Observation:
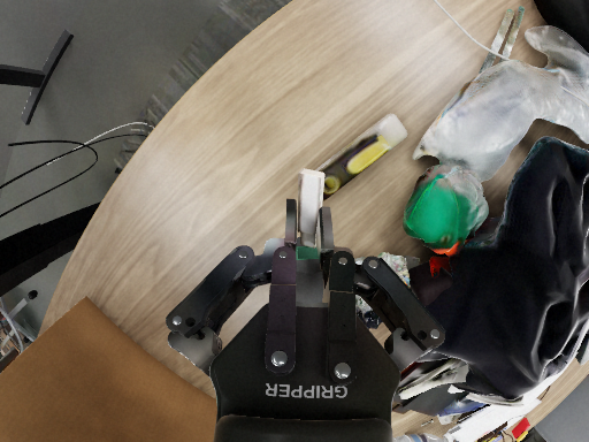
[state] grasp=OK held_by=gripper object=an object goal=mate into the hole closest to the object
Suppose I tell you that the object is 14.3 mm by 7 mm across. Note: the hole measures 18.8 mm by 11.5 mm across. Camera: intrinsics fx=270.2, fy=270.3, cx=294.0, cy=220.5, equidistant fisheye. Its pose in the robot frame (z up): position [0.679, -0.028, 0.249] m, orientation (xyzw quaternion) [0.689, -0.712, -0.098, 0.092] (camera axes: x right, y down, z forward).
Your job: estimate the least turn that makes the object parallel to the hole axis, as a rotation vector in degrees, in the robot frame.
[-1, 1, 2]

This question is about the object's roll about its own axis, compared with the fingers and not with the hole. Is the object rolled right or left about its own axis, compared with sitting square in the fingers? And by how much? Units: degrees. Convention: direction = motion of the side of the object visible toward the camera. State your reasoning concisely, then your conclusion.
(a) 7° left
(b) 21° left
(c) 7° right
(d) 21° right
Across its leading end, its midline runs from (301, 242) to (315, 246)
Square in the fingers, that would run from (300, 244) to (316, 244)
So it's rolled about 21° left
=> b

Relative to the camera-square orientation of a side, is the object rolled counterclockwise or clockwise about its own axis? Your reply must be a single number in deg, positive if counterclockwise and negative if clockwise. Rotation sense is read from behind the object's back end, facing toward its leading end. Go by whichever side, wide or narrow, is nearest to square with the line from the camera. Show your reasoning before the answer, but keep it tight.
Across its leading end, its midline runs from (301, 242) to (315, 246)
Square to the camera, that would run from (300, 244) to (316, 245)
So it's rolled about 19° clockwise
=> -19

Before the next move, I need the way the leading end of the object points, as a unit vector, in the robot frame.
[-0.92, 0.04, -0.40]

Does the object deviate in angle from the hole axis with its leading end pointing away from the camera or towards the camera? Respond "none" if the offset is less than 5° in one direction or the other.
none

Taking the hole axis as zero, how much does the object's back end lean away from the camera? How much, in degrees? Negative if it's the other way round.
-1

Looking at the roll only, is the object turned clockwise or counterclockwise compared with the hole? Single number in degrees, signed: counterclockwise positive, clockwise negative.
-24

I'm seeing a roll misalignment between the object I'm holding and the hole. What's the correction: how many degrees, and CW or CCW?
24° CCW

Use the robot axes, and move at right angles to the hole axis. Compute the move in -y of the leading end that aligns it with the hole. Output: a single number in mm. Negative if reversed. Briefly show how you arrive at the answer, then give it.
Move right ≈ 1.5 mm, along [-0.02, -1.00, 0.05]
Move away from the camera ≈ -0.1 mm, along [0.38, -0.06, -0.92]
y: 1.5 × -1.0 + -0.1 × -0.06 = -1.5 mm
=> 1.5

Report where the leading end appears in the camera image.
(308, 244)

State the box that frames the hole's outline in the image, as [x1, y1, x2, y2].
[297, 246, 323, 258]

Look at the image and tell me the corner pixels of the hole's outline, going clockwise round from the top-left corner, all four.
(297, 247), (322, 246), (323, 257), (297, 258)

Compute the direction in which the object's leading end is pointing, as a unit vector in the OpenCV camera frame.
[-0.01, 0.78, 0.63]

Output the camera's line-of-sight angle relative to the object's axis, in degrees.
46

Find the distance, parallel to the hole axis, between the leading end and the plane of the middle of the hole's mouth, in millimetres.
8.0 mm

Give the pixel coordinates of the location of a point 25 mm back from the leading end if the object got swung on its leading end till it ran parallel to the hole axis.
(308, 216)

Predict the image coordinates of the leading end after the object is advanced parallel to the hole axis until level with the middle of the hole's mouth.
(308, 252)

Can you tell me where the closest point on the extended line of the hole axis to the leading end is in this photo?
(310, 244)

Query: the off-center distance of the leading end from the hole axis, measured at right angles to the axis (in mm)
1.5
